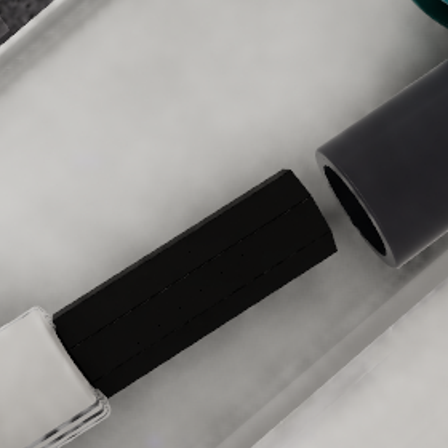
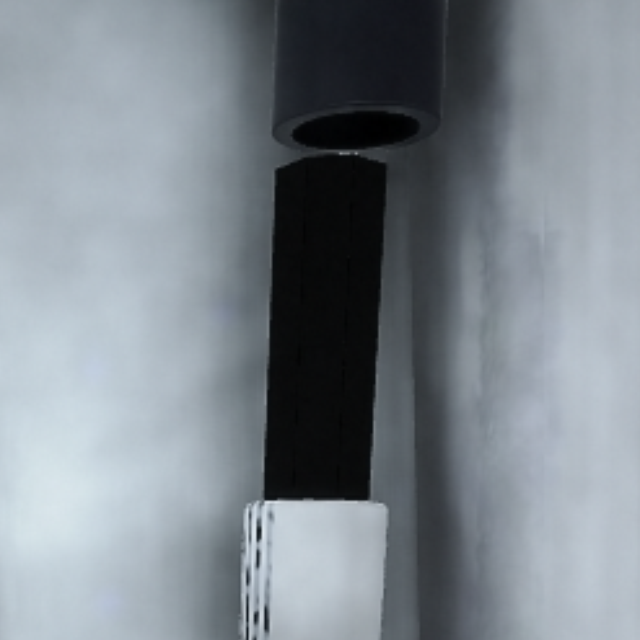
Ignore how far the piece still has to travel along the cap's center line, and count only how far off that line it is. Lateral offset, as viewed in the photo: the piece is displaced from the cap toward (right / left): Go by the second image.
Left

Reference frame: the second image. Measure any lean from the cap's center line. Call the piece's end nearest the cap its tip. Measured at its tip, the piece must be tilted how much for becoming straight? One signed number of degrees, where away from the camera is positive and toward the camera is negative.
-4.2°

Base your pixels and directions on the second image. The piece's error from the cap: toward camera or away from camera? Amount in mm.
Toward camera, 2.7 mm.

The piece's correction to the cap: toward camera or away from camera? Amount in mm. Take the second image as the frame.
Away from camera, 2.7 mm.

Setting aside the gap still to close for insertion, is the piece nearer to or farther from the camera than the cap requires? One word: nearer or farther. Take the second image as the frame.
nearer
